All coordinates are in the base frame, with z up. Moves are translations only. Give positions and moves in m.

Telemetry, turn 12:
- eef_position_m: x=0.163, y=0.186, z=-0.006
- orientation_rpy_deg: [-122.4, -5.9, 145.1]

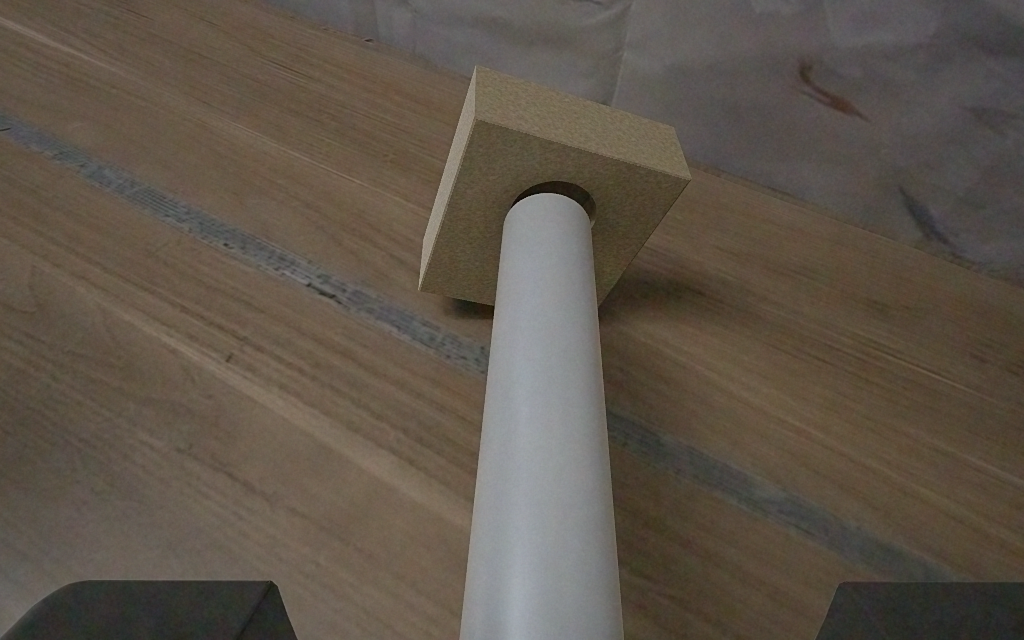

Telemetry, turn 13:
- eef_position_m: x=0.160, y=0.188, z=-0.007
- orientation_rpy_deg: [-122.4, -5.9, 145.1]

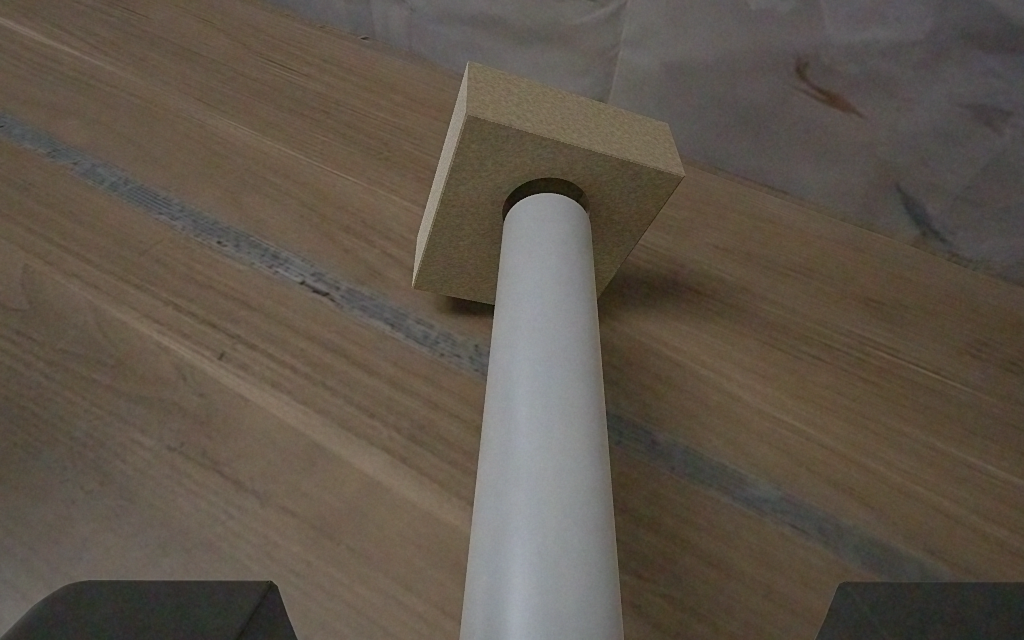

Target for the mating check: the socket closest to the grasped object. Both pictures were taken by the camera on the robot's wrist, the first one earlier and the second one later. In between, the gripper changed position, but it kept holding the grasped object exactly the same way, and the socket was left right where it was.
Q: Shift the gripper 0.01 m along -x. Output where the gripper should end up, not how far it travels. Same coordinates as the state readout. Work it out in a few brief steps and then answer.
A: Now at x=0.160, y=0.188, z=-0.007
Move by x=-0.010, y=0.000, z=0.000
x: 0.160 - 0.010 = 0.150
y: 0.188 + 0.000 = 0.188
z: -0.007 + 0.000 = -0.007
Answer: x=0.150, y=0.188, z=-0.007
